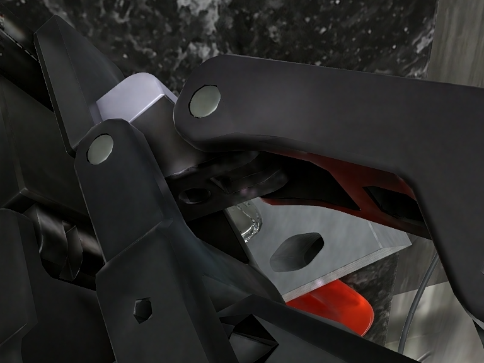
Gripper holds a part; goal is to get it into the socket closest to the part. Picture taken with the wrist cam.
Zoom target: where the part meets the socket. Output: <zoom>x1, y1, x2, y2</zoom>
<zoom>200, 110, 380, 290</zoom>
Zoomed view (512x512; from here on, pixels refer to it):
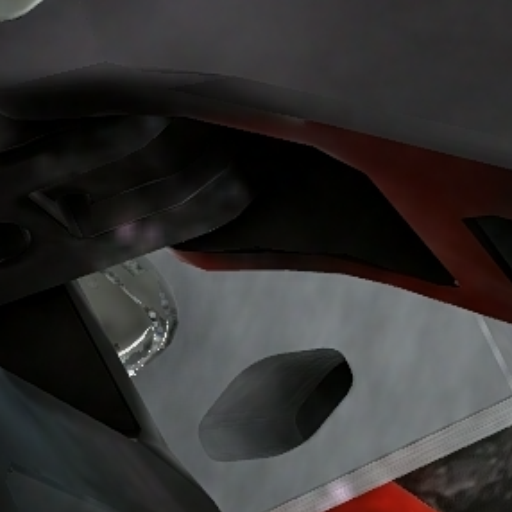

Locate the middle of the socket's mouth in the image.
[273, 405]

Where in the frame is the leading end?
[134, 361]

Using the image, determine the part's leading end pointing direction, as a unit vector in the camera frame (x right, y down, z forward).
[0.51, 0.47, 0.72]

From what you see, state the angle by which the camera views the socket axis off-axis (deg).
24 deg

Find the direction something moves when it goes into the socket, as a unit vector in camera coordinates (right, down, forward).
[0.49, 0.08, 0.87]

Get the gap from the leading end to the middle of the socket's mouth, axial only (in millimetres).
18.0 mm

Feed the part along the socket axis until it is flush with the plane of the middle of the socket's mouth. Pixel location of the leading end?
[200, 359]

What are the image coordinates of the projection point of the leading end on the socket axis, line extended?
[212, 411]

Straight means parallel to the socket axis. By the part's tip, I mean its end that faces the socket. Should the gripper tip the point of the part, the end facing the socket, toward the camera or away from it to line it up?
Away from it

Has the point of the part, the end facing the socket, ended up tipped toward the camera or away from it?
Toward the camera

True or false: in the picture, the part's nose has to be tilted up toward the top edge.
True

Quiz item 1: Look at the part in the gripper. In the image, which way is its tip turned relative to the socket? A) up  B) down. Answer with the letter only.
B

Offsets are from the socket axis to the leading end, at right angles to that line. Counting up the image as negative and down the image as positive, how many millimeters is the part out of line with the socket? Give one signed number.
-6.5 mm

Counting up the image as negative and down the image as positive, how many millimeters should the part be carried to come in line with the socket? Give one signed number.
+6.5 mm

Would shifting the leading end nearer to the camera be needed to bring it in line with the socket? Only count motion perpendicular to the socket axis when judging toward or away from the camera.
Yes
